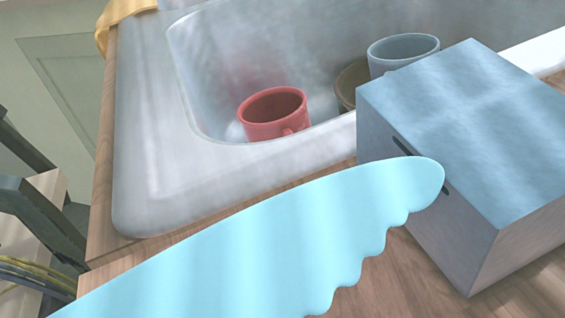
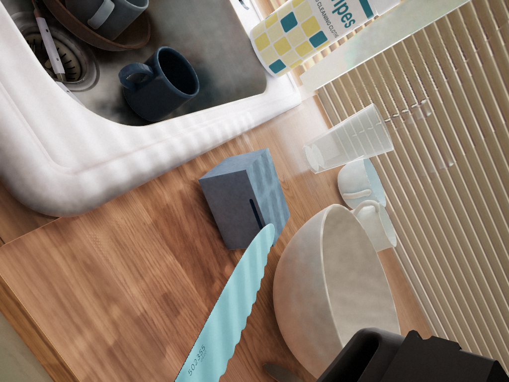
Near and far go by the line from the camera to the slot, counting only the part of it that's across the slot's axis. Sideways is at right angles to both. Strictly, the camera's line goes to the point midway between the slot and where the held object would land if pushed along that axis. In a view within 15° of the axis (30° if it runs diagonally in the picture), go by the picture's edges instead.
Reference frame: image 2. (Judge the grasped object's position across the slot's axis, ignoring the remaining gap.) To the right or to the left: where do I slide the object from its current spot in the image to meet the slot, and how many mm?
To the left, 18.2 mm
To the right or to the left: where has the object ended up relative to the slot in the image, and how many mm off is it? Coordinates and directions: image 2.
To the right, 18.2 mm
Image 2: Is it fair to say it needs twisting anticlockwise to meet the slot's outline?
Yes
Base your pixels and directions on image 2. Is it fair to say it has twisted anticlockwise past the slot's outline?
No
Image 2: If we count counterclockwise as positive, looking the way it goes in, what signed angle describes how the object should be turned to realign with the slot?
6°
